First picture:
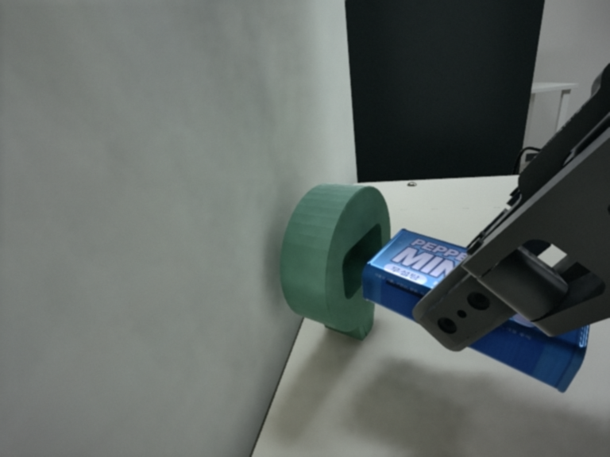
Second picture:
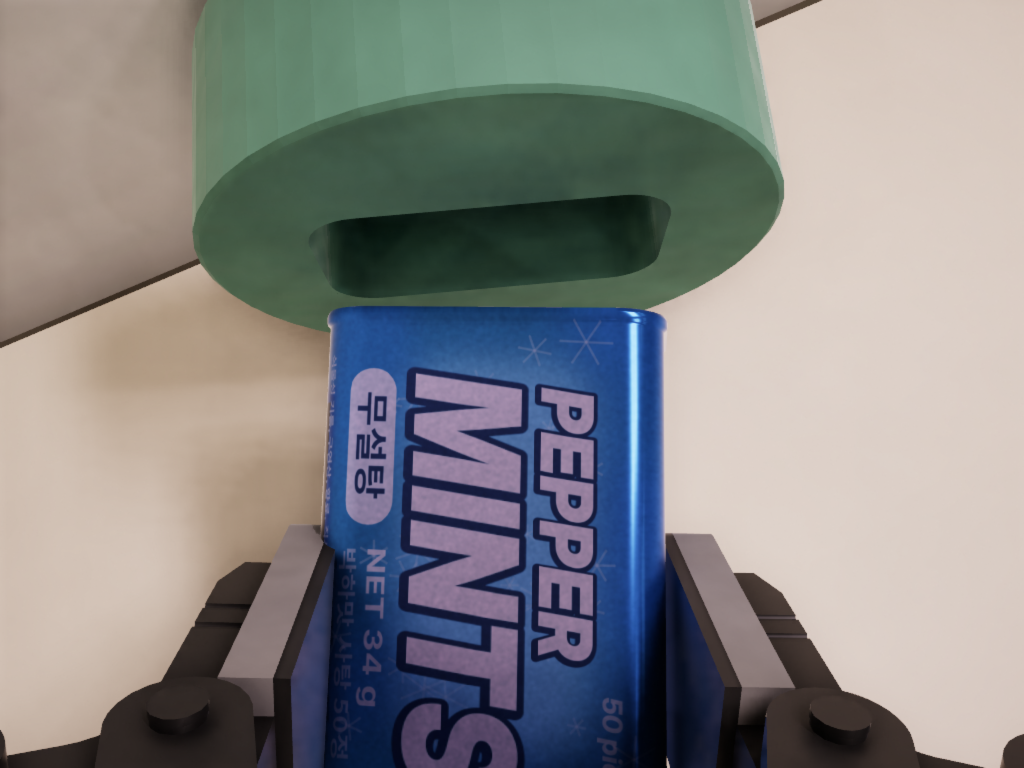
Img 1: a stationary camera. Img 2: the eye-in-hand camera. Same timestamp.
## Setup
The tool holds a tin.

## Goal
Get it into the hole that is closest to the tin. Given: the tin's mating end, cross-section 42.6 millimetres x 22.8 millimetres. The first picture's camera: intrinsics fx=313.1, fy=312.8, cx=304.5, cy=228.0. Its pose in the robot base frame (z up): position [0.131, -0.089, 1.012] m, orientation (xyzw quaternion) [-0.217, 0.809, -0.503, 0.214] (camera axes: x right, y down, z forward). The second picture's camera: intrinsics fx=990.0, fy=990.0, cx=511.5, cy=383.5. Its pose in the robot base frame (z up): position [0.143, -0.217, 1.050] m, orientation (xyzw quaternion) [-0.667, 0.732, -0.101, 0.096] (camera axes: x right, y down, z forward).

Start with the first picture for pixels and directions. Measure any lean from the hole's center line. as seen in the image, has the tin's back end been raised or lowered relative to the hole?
it's been lowered.
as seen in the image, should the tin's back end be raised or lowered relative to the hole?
it should be raised.
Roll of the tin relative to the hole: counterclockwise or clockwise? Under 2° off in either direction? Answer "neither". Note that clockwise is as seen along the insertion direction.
counterclockwise
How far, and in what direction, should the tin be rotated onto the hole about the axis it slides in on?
6.9 degrees clockwise
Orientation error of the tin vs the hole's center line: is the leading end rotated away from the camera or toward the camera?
away
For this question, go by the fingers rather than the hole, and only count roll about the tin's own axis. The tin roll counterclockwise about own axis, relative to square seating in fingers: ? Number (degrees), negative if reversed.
9.4
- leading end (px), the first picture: (384, 262)
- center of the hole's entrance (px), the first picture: (364, 259)
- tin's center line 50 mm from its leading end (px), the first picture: (494, 305)
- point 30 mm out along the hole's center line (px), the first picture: (423, 271)
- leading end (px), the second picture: (501, 326)
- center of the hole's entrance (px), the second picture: (492, 251)
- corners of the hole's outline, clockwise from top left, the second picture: (298, 223), (680, 190), (651, 273), (337, 301)
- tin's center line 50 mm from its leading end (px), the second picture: (486, 728)
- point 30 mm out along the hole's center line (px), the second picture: (513, 471)
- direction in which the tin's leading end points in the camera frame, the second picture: [0.04, -0.99, 0.17]
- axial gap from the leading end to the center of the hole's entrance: 10.9 mm
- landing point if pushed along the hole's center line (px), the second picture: (494, 249)
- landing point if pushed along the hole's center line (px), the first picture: (364, 258)
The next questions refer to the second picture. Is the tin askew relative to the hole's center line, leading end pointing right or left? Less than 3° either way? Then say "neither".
right
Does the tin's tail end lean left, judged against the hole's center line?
yes
